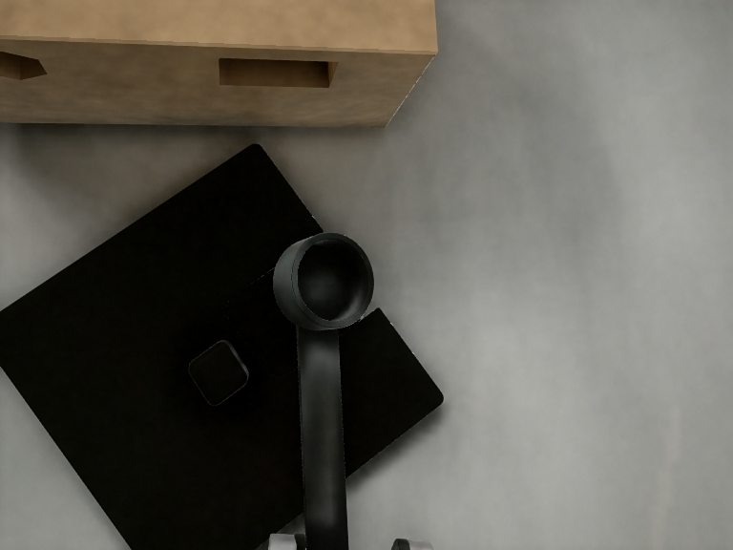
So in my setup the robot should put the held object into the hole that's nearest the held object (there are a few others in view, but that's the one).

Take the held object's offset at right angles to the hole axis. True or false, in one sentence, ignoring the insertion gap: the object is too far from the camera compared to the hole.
True, it is too far from the camera.
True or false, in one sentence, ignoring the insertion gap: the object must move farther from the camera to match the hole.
False, it must not move farther from the camera.
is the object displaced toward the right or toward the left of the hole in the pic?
toward the right
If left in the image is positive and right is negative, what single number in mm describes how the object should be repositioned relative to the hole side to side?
+7 mm
